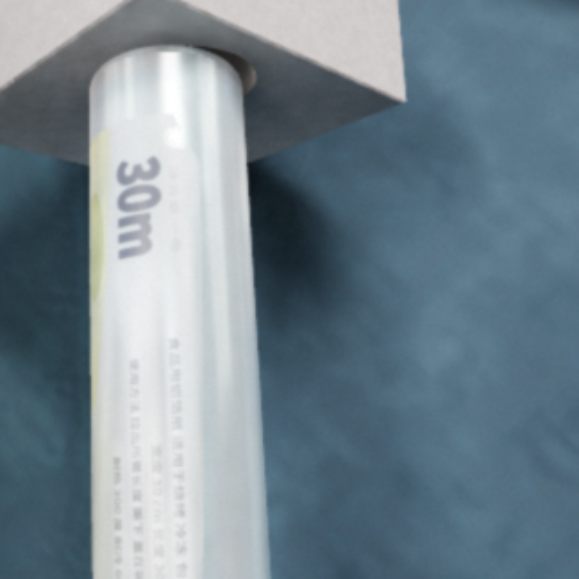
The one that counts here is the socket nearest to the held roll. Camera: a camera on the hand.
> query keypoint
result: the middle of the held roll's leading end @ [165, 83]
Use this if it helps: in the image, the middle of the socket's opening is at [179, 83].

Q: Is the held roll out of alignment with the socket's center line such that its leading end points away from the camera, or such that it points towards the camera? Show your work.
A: Leading end at [165, 83]
50 mm back along its center line: [172, 274]
If it were straight, that would be at [173, 279]
The difference has a component of 3.8 px towards the camera
At about 0.86 px/mm, that's 3.8 / 0.86 = 4.4 mm
Its back end leans asin(4.4 / 50) = 5° that way, so its leading end points away from the camera
Final answer: away

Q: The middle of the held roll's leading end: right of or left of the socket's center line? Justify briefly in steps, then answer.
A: Leading end at [165, 83], socket at [179, 83]
Gap along the axis ≈ 1.7 mm
Pushed straight in, it lands at [165, 77]
Its miss has a component of 13.9 px left
Scale that way ≈ 3.96 px/mm
Offset = 13.9 / 3.96 = 3.5 mm
Final answer: left

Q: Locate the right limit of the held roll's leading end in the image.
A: [239, 80]

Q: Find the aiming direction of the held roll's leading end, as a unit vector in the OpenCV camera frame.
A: [-0.04, -0.97, 0.23]

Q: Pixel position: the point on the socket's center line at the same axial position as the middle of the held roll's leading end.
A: [179, 89]
